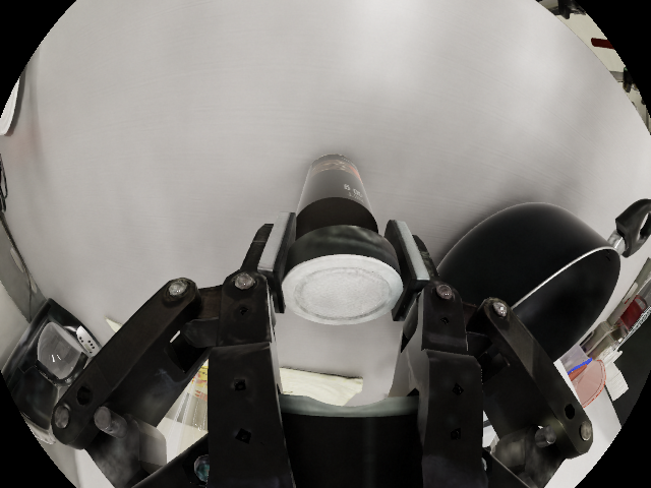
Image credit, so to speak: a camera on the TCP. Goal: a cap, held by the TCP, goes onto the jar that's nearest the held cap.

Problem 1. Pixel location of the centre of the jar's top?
(335, 238)

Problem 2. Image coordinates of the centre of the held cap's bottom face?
(341, 268)

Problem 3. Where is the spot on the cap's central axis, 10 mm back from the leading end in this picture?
(341, 291)

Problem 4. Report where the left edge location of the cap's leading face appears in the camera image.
(285, 269)

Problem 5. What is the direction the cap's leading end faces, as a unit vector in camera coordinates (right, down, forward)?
[0.02, -0.71, 0.71]

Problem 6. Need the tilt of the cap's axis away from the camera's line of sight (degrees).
51°

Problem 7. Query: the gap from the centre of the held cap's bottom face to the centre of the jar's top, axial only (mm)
26.3 mm

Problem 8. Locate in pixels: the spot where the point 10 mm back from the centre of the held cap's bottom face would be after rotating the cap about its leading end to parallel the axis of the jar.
(342, 287)

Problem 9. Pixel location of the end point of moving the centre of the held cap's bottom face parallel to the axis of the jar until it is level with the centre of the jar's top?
(339, 231)

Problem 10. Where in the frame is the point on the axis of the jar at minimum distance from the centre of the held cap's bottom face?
(335, 275)

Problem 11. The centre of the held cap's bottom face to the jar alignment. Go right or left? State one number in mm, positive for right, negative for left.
-2.0

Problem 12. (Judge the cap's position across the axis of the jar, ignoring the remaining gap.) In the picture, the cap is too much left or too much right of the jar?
Too much right

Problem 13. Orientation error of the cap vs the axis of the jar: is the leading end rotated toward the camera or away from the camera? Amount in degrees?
Toward, 11°

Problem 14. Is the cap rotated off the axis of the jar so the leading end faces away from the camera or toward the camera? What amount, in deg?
Toward, 11°

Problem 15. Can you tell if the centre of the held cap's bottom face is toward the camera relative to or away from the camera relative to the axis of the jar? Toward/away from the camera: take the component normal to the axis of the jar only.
Toward

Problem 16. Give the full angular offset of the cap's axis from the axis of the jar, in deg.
11°
